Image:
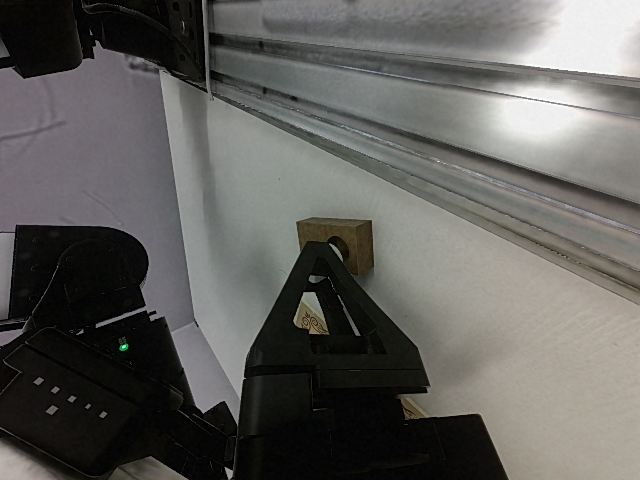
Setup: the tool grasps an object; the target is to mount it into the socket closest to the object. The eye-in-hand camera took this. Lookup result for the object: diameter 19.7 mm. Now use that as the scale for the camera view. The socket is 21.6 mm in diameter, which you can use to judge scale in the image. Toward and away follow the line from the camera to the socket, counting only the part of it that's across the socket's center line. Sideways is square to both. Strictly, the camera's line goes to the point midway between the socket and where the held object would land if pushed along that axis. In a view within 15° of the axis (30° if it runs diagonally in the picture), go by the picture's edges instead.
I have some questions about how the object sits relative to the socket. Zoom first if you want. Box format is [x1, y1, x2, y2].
[280, 190, 380, 290]
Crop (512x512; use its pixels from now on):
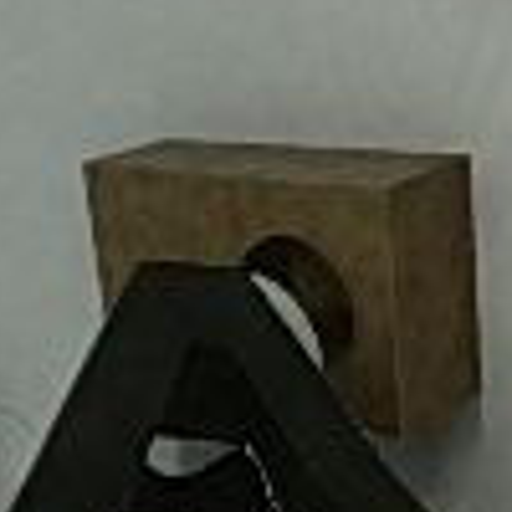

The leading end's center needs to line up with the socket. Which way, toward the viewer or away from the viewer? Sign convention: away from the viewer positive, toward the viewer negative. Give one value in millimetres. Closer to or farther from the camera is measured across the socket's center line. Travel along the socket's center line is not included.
+5

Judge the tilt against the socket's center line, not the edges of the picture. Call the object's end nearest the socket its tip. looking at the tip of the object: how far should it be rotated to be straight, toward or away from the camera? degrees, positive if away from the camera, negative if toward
+7°

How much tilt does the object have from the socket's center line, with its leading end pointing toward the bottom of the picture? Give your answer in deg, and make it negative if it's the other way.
-2

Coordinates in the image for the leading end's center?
(269, 342)

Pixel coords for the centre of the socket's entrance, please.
(292, 308)

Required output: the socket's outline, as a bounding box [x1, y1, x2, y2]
[236, 235, 353, 378]

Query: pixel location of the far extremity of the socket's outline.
(246, 330)

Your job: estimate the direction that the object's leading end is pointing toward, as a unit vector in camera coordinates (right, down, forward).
[0.75, -0.34, 0.57]

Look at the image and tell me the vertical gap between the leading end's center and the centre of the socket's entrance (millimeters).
11

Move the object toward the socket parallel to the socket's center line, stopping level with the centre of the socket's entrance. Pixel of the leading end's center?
(322, 317)

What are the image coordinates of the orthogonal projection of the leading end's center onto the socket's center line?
(239, 332)
